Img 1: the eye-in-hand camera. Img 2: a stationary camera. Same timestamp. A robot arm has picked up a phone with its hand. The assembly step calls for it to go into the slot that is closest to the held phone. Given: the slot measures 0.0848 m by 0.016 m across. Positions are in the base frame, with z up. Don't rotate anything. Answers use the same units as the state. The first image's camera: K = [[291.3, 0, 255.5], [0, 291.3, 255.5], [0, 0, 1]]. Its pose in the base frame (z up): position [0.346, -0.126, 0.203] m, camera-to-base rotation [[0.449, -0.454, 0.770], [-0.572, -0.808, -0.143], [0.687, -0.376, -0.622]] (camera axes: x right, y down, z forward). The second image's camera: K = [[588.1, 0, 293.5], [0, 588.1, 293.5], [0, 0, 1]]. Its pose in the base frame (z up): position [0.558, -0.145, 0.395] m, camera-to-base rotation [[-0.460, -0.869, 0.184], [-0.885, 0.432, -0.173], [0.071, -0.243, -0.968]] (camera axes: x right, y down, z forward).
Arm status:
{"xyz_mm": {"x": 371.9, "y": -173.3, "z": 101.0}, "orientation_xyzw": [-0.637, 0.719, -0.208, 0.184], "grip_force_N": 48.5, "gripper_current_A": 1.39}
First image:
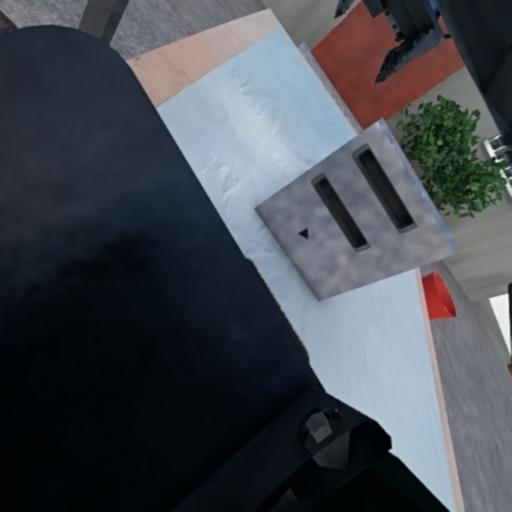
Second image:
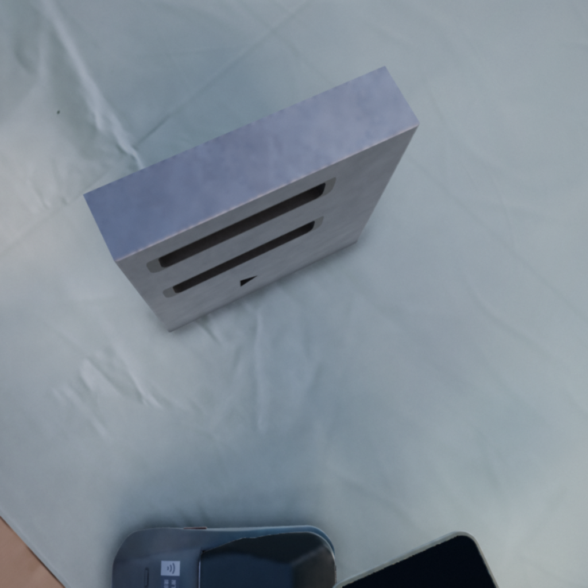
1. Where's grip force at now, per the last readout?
48.5 N
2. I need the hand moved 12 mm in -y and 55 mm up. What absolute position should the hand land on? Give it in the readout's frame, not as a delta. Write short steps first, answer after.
Now at {"x": 371.9, "y": -173.3, "z": 101.0}
Move by {"x": 0.0, "y": -12.0, "z": 55.0}
x: 371.9 + 0.0 = 371.9
y: -173.3 - 12.0 = -185.3
z: 101.0 + 55.0 = 156.0
Answer: {"x": 371.9, "y": -185.3, "z": 156.0}
